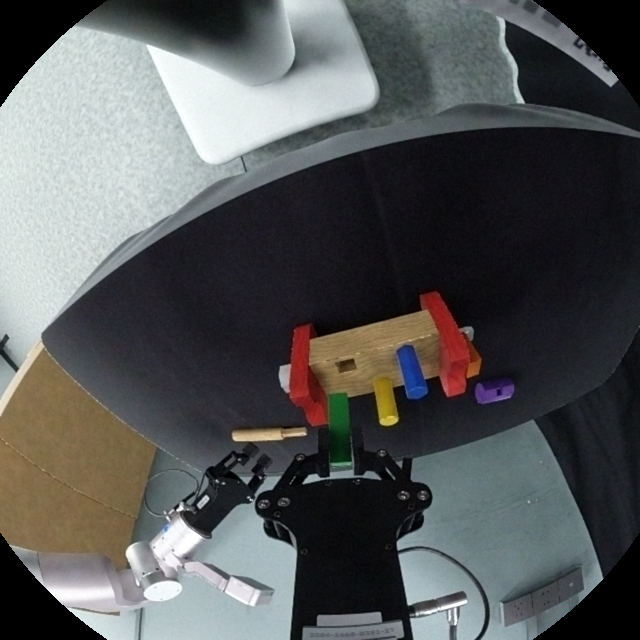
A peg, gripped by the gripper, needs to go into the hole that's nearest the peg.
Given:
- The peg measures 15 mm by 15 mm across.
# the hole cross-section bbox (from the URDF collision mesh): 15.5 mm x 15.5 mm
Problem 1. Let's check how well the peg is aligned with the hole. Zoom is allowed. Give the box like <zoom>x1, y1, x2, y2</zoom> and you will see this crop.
<zoom>280, 340, 410, 470</zoom>
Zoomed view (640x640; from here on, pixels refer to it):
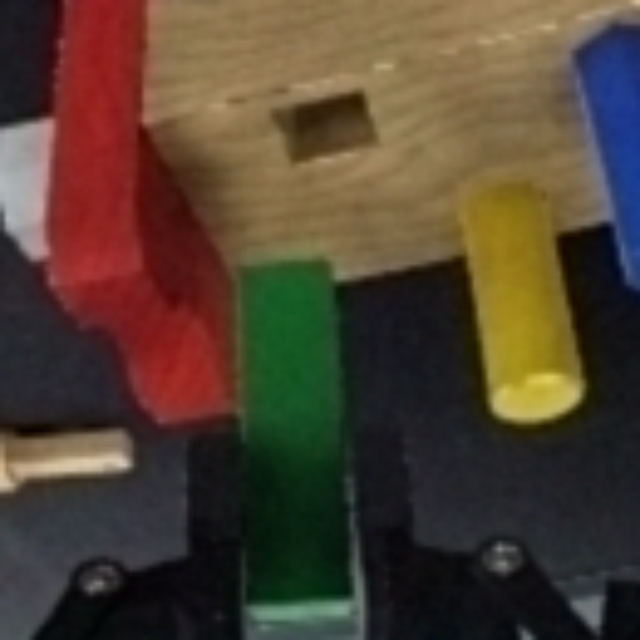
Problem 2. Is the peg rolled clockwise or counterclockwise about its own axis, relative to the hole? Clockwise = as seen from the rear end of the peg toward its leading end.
Clockwise
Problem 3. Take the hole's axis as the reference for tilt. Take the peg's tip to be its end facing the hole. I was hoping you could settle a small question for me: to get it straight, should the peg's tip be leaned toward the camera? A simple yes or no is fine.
No
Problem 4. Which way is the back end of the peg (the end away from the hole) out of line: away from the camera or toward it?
Away from the camera
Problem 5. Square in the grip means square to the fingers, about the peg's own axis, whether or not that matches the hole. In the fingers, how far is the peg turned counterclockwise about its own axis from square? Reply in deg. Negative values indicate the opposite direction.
2.4
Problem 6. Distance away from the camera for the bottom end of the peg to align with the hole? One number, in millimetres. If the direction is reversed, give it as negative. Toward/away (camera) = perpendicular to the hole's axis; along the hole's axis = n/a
-6
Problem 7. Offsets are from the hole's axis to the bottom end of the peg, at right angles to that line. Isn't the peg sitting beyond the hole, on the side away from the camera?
Yes
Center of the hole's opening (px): [328, 129]
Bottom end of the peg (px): [285, 276]
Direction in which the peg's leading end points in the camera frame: [-0.02, -0.78, 0.63]
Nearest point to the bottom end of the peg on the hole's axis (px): [338, 252]
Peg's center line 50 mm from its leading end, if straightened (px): [298, 569]
